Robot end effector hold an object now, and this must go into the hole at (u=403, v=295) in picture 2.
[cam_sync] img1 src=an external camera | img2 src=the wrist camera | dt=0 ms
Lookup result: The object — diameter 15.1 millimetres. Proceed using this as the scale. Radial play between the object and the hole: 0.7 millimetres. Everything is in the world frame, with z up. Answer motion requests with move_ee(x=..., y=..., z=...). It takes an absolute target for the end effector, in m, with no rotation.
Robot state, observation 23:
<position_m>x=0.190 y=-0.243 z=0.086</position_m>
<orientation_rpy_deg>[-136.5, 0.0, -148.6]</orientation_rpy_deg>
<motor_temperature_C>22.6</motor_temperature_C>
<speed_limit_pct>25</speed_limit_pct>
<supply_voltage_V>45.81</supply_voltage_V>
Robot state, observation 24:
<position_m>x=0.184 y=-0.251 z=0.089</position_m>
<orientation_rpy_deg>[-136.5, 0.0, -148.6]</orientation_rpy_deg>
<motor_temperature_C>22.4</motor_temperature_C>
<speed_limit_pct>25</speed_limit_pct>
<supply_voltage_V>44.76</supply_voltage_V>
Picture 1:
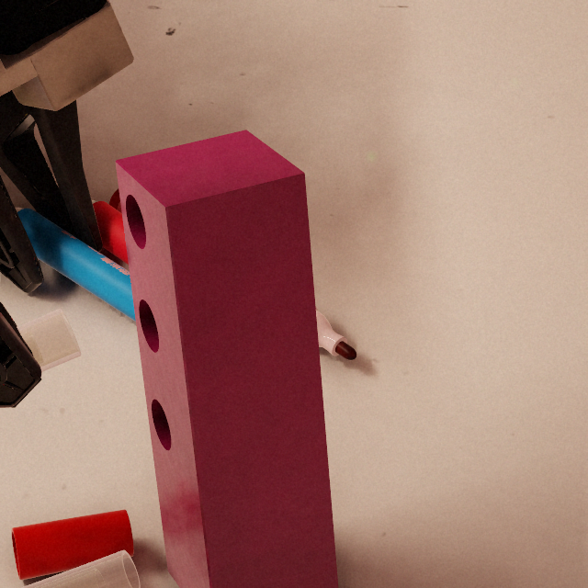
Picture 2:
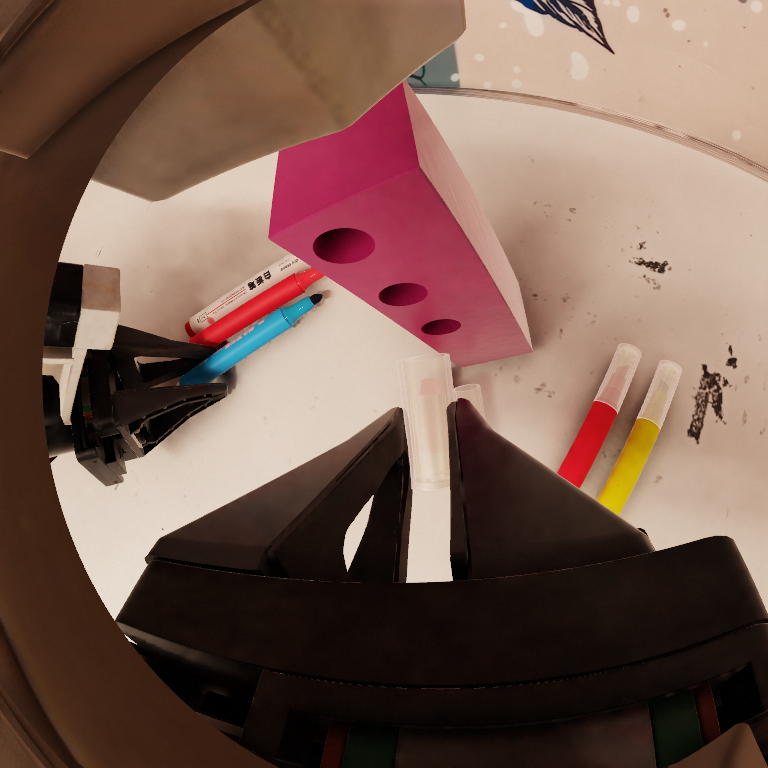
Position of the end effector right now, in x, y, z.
x=0.184 y=-0.251 z=0.089
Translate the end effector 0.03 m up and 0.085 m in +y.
move_ee(x=0.184, y=-0.166, z=0.119)
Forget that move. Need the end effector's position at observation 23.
x=0.190 y=-0.243 z=0.086
